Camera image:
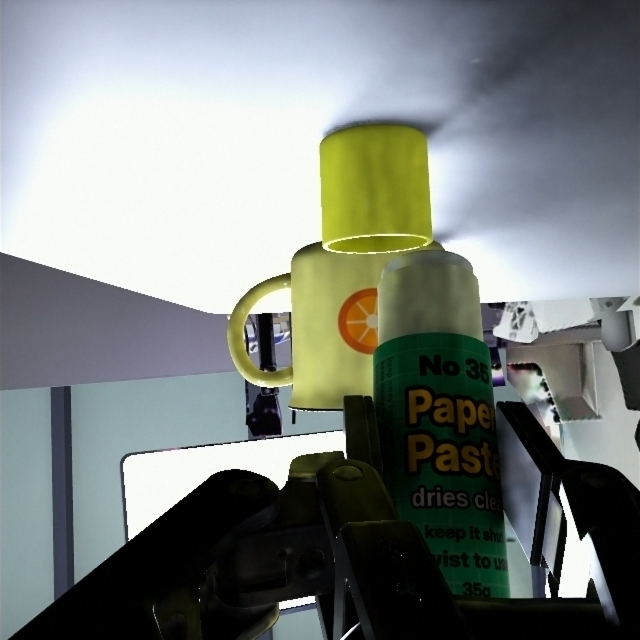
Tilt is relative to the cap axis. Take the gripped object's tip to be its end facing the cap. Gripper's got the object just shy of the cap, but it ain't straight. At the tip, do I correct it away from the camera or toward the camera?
Toward
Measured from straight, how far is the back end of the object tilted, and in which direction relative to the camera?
21°, toward the camera
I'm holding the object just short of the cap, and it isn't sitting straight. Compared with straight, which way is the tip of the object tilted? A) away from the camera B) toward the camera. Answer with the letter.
A
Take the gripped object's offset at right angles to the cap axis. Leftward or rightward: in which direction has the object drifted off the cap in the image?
Rightward
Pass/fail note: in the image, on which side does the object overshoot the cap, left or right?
Right
